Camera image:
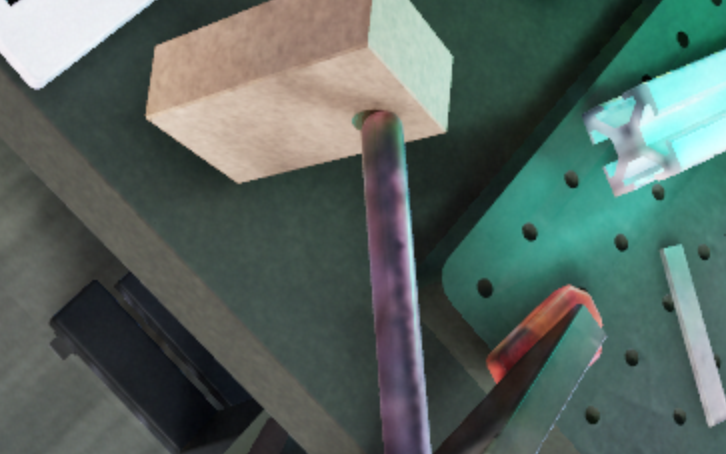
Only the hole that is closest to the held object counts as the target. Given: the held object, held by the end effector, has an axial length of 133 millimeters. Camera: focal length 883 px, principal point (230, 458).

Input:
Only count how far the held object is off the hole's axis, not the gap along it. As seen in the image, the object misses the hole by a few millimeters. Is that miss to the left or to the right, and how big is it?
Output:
To the right, 1.4 mm

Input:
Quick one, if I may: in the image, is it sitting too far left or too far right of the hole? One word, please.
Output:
right

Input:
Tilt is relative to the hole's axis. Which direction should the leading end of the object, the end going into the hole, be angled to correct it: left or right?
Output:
right

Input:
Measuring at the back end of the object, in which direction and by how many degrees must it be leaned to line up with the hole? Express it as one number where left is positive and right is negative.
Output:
+9°

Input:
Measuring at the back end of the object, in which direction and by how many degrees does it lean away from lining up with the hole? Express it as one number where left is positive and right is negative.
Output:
-9°

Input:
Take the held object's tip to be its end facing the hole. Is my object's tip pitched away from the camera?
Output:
Yes.

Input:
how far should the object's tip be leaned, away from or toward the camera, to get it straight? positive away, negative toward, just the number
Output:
-4°

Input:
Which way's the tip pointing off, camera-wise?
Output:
Away from the camera.

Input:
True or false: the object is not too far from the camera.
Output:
True

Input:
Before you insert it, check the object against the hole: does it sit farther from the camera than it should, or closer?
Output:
Closer
